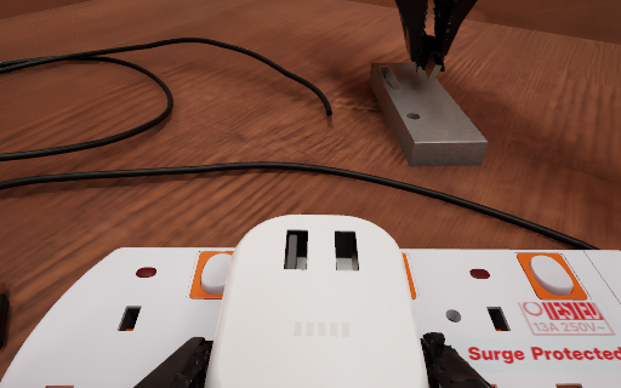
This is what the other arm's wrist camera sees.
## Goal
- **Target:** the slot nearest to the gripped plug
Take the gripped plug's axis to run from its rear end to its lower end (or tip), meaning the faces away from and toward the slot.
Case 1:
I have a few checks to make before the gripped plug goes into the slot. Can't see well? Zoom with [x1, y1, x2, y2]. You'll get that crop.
[340, 0, 500, 160]
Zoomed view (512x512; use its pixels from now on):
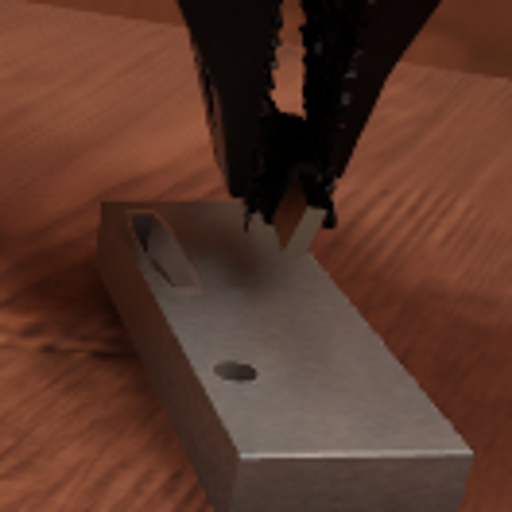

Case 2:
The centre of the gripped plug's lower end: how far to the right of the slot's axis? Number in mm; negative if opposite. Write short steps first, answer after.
Lower end at [268, 197], slot at [162, 248]
Gap along the axis ≈ 13.7 mm
Pushed straight in, it lands at [256, 258]
Its miss has a component of 95.2 px right
Scale that way ≈ 4.54 px/mm
Offset = 95.2 / 4.54 = 21.0 mm
=> +21.0

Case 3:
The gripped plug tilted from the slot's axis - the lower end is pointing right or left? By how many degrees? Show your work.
Lower end at [268, 197]
10 mm back along its center line: [287, 158]
If it were straight, that would be at [276, 151]
The difference has a component of 11.3 px right
At about 4.83 px/mm, that's 11.3 / 4.83 = 2.3 mm
Its rear end leans asin(2.3 / 10) = 13° that way, so its lower end points left
=> left, 13 deg

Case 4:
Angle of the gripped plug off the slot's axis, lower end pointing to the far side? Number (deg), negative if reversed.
+14
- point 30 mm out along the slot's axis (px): [181, 112]
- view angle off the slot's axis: 69 deg
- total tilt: 19 deg
